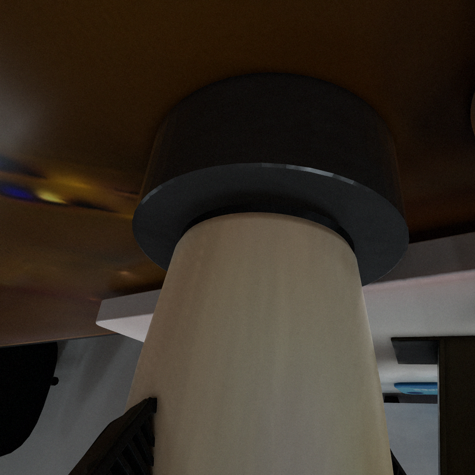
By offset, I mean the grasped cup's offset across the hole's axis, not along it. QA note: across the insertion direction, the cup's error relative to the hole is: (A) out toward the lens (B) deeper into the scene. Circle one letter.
A

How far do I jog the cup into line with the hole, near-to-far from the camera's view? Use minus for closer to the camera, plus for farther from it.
+14.7 mm

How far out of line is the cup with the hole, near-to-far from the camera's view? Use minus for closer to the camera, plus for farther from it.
-14.7 mm
